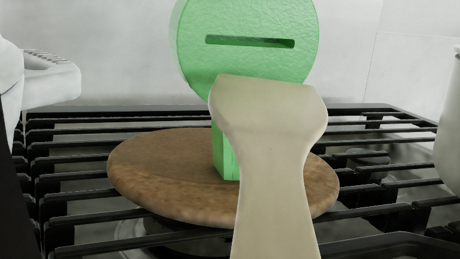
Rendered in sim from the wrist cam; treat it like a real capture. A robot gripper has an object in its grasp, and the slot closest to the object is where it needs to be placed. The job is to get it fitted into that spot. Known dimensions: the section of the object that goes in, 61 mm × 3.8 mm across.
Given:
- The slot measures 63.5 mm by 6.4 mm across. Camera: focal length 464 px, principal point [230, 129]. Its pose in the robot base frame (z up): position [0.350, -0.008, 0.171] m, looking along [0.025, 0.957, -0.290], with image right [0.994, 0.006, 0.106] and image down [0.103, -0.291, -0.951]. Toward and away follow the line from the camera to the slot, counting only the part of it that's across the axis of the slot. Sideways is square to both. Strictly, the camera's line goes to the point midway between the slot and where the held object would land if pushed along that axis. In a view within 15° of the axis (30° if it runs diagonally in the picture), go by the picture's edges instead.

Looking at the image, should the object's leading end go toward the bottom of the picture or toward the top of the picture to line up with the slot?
Up
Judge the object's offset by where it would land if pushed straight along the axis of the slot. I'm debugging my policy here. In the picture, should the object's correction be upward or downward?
Upward
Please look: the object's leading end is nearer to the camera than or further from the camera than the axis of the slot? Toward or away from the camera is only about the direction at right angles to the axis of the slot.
Further
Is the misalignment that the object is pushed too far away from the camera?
Yes
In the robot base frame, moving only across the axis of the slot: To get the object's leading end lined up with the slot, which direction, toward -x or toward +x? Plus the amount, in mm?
-x, 0.7 mm
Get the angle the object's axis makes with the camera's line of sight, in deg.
14 degrees
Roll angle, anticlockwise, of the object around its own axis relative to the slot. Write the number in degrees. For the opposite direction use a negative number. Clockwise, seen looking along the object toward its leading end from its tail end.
-1
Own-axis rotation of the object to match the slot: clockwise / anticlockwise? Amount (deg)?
Anticlockwise, 1 degree
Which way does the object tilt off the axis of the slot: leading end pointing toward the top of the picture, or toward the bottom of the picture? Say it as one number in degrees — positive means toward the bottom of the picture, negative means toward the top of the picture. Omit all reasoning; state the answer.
-11
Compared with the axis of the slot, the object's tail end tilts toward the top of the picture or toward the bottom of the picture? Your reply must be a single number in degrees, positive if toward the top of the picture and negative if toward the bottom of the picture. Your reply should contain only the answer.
-11
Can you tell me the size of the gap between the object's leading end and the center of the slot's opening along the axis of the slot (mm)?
32.5 mm
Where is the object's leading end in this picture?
[266, 80]
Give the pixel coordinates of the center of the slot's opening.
[251, 41]
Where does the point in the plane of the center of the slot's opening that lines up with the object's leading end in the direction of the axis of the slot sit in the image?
[248, 70]
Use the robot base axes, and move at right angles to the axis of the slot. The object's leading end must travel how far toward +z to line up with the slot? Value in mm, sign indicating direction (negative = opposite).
19.5
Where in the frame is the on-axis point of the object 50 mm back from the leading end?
[267, 105]
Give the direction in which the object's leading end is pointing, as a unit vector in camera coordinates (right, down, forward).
[0.06, -0.35, 0.94]
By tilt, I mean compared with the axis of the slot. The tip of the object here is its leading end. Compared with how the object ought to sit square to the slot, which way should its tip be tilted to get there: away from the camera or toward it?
Toward it
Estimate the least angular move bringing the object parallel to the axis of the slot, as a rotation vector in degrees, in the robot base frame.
[-4, -1, 20]
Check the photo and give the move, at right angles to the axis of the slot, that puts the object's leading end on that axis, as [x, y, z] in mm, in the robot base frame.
[-0.7, -0.2, 19.5]
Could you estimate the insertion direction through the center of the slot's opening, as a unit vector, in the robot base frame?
[-0.30, 0.95, 0.00]
